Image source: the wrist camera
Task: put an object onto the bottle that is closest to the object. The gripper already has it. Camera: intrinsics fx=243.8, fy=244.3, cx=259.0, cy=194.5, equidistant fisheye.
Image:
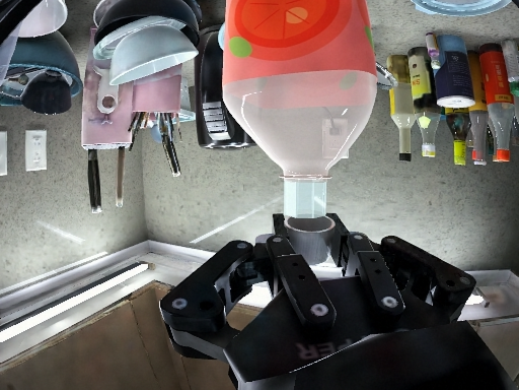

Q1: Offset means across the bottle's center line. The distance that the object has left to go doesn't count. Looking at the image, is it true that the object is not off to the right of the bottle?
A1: No
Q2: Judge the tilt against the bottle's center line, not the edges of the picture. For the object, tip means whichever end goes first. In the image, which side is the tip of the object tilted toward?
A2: Right
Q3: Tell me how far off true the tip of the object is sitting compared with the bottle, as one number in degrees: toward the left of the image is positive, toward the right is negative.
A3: -1.9°
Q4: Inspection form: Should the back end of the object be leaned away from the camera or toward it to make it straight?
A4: The back end should be leaned 8.5° toward the camera.
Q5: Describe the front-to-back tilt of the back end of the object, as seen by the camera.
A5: Leaning away from the camera
